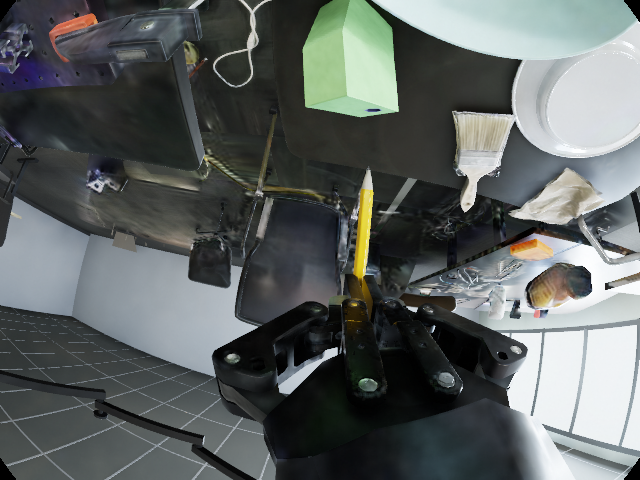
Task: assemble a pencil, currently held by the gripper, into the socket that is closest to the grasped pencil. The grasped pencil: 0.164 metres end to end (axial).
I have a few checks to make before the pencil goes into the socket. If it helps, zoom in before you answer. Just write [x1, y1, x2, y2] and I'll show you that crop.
[270, 70, 440, 240]
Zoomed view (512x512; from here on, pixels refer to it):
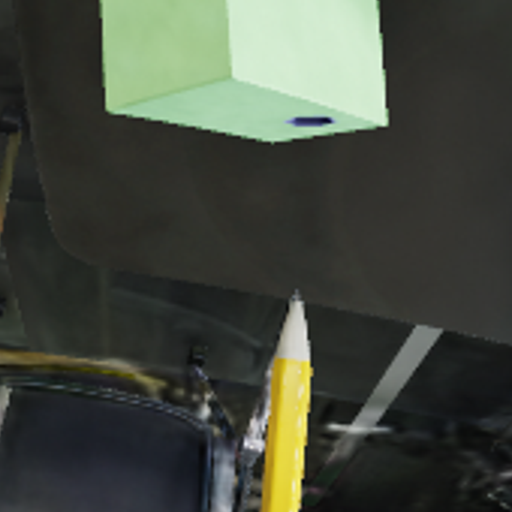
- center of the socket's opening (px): (310, 121)
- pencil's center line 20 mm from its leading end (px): (289, 391)
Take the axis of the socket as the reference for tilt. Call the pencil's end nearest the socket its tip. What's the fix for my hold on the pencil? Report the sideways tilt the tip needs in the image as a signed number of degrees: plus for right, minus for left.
-6°
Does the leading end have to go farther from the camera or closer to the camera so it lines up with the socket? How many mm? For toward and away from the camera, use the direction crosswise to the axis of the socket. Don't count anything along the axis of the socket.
Hard to tell from this view: somewhere between 2.0 mm farther and 14.0 mm farther. A closer look or another angle would help.
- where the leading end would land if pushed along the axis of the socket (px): (289, 117)
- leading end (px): (297, 288)
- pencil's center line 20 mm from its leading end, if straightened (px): (299, 392)
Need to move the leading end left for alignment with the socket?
no
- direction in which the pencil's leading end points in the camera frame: [0.05, -0.96, -0.29]
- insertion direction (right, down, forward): [-0.05, -0.96, -0.26]
